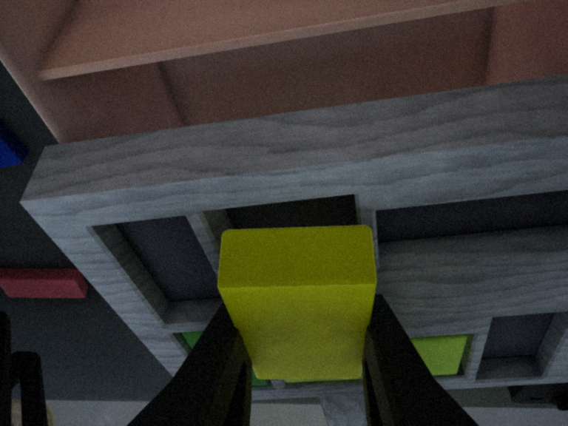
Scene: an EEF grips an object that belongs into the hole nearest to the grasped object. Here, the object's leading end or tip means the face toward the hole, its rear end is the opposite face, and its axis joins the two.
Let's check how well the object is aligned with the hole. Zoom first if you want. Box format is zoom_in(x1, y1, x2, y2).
zoom_in(140, 96, 470, 426)
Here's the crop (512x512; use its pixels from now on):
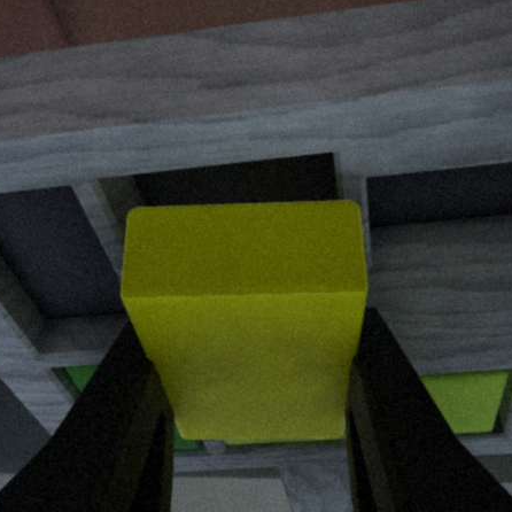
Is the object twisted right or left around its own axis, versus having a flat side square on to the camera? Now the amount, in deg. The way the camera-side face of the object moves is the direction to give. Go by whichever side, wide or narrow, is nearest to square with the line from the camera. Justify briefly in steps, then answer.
Across its leading end, its midline runs from (160,303) to (347,298)
Square to the camera, that would run from (159,301) to (347,300)
So it's rolled about 2° left
=> 2 deg left
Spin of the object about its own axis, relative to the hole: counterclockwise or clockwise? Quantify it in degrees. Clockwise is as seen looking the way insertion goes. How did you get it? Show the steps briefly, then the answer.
Across its leading end, its midline runs from (160,303) to (347,298)
Matched to the hole, that would run from (162,307) to (347,294)
So it's rolled about 6° clockwise
=> 6 deg clockwise
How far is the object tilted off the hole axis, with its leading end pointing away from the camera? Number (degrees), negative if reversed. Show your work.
Leading end at (253,301)
10 mm back along its center line: (253,363)
If it were straight, that would be at (254,360)
The difference has a component of 3.5 px farther from the camera
At about 3.2 px/mm, that's 3.5 / 3.2 = 1.1 mm
Its rear end leans asin(1.1 / 10) = 6° that way, so its leading end points closer to the camera
=> -6
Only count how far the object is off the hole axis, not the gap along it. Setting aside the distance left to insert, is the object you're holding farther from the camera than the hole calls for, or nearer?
Nearer
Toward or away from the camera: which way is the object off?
Toward the camera
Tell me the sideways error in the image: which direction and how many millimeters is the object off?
Right, 0.7 mm
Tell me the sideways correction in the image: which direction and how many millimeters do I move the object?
Left, 0.7 mm
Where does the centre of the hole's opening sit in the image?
(248,292)
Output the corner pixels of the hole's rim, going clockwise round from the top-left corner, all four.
(91,180), (337,153), (360,372), (189,385)
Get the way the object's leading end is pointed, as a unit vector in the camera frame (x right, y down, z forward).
[0.01, -0.83, 0.55]
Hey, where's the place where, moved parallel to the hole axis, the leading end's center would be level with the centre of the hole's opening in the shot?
(252,282)
